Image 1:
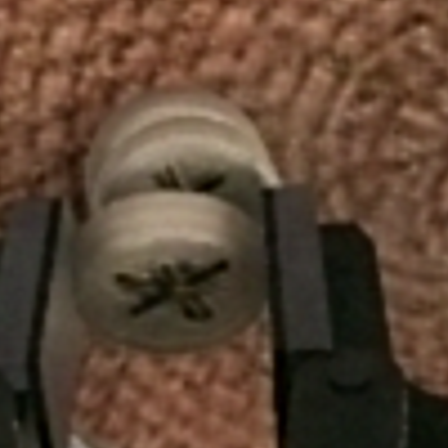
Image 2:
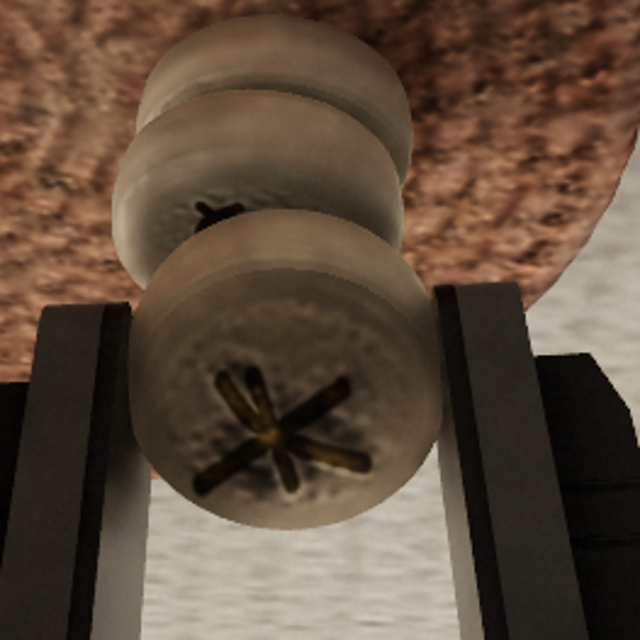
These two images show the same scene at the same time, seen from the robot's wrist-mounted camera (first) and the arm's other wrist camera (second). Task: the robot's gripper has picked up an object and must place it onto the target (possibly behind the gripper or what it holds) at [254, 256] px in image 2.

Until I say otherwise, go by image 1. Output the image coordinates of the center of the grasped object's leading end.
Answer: (169, 248)
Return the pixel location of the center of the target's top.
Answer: (189, 225)
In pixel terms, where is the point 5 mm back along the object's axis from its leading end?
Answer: (169, 278)
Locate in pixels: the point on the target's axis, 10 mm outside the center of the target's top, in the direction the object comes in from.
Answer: (193, 261)
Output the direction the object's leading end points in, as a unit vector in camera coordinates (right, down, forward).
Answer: [-0.05, -0.78, 0.62]
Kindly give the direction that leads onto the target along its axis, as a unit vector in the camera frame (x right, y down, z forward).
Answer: [-0.10, -0.50, 0.86]
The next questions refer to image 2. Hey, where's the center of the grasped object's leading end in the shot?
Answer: (285, 333)
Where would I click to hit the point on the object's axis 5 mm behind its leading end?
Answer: (285, 373)
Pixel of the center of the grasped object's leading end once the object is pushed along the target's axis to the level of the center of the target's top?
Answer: (288, 260)
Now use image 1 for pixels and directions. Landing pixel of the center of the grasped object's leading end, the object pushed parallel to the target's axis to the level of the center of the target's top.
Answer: (167, 222)
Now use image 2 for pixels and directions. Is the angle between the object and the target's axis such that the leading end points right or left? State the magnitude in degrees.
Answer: Left, 1 deg
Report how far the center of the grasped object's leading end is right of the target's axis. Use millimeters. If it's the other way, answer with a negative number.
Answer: 3
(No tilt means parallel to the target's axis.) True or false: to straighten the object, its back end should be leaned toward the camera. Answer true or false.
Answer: false
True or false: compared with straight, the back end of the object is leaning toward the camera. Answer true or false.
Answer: true
